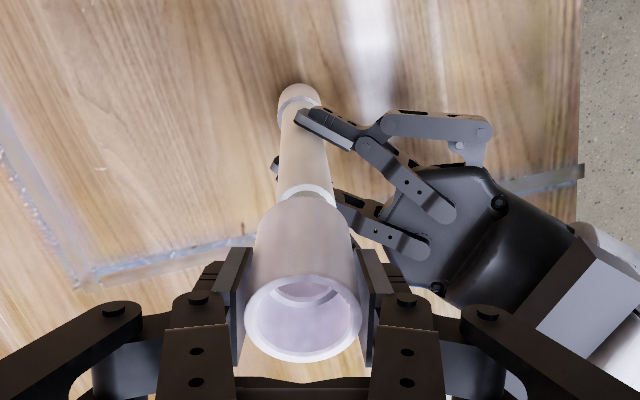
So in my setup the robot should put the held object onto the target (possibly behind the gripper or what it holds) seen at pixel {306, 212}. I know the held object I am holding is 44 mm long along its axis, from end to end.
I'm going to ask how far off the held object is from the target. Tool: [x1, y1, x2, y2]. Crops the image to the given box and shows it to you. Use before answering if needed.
[170, 90, 420, 340]
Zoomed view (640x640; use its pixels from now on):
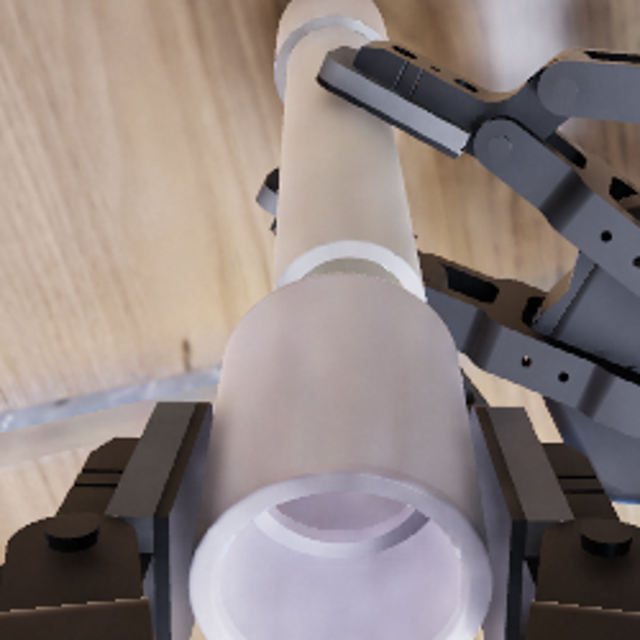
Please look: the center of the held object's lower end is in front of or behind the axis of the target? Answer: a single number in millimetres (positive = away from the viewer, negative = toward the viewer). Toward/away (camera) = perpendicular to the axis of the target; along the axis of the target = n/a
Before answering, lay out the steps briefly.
Leading end at (341, 375), target at (348, 313)
Gap along the axis ≈ 33.8 mm
Pushed straight on, it lands at (337, 272)
Its miss has a component of 40.7 px toward the viewer
Scale that way ≈ 5.26 px/mm
Offset = 40.7 / 5.26 = 7.7 mm
Answer: -7.7
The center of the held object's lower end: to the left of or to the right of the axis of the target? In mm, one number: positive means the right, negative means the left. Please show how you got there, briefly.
Leading end at (341, 375), target at (348, 313)
Gap along the axis ≈ 33.8 mm
Pushed straight on, it lands at (337, 272)
Its miss has a component of 9.5 px to the left
Scale that way ≈ 5.88 px/mm
Offset = 9.5 / 5.88 = 1.6 mm
Answer: -1.6
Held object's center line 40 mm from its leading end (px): (341, 569)
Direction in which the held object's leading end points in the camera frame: [-0.03, -0.48, 0.87]
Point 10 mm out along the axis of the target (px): (350, 341)
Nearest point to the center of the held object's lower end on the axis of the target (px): (354, 420)
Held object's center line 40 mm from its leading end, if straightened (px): (348, 555)
